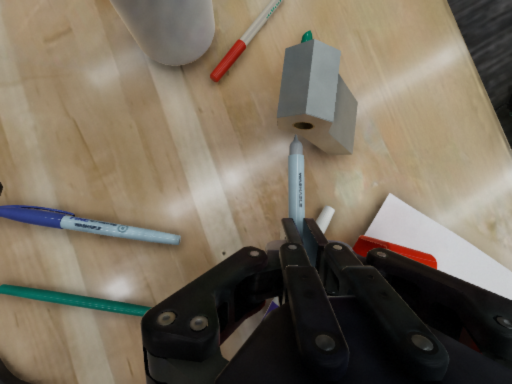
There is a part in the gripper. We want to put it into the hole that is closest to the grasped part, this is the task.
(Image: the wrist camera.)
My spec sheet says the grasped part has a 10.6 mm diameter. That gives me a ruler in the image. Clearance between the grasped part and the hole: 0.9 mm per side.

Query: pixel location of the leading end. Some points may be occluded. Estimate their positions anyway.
(295, 134)
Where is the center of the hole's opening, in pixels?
(303, 126)
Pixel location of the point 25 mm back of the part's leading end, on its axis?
(296, 171)
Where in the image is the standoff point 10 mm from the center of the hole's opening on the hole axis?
(301, 141)
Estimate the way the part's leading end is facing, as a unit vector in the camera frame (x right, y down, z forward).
[0.01, -0.99, 0.12]
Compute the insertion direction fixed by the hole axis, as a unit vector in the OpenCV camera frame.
[0.13, -0.99, 0.09]
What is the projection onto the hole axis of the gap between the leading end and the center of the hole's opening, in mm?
4.0 mm
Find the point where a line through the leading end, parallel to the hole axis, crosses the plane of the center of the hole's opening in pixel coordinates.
(296, 128)
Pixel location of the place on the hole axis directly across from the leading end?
(302, 132)
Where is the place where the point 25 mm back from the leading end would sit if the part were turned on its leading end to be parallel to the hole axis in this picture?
(291, 171)
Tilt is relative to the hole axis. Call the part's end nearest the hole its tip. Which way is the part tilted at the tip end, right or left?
Left
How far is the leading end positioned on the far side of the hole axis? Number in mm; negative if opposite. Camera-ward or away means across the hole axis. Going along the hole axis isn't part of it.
+6.4
